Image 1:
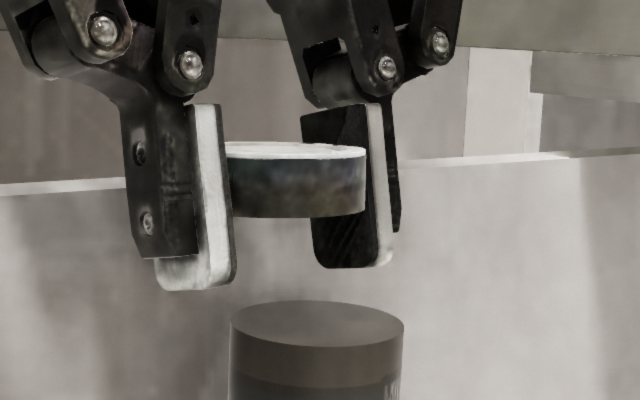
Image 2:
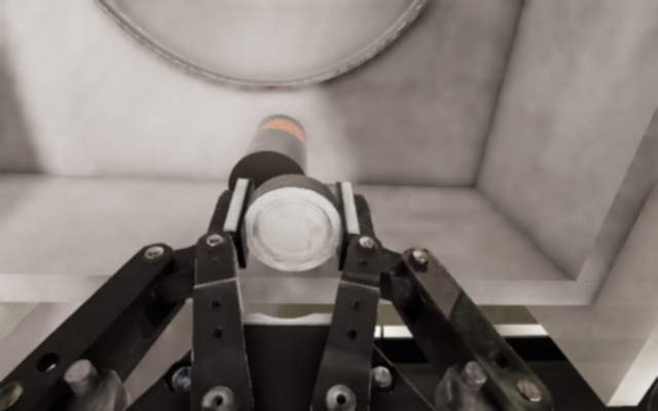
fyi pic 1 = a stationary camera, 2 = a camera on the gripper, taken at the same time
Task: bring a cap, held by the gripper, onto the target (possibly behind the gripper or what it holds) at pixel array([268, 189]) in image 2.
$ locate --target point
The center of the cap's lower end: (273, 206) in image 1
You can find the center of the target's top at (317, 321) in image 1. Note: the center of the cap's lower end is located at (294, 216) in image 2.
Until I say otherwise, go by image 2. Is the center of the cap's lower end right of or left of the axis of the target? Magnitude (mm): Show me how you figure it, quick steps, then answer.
Leading end at (294, 216), target at (268, 189)
Gap along the axis ≈ 27.8 mm
Pushed straight on, it lands at (295, 190)
Its miss has a component of 27.1 px right
Scale that way ≈ 1.99 px/mm
Offset = 27.1 / 1.99 = 13.6 mm
=> Right, 13.6 mm
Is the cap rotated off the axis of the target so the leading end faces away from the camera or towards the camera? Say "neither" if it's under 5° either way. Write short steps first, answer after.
If it were straight, the cap would be seen about 28° from end-on
It's seen about 31° from end-on
Its rear end leans 31 - 28 = 3° away from the camera, so its leading end points towards the camera
=> neither
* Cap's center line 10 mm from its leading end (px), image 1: (273, 160)
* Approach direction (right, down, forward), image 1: [-0.04, 0.99, 0.15]
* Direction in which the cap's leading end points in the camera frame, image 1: [-0.02, 0.99, 0.11]
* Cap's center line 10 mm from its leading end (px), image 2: (293, 228)
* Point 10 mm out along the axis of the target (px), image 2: (266, 197)
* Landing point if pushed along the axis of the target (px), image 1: (268, 329)
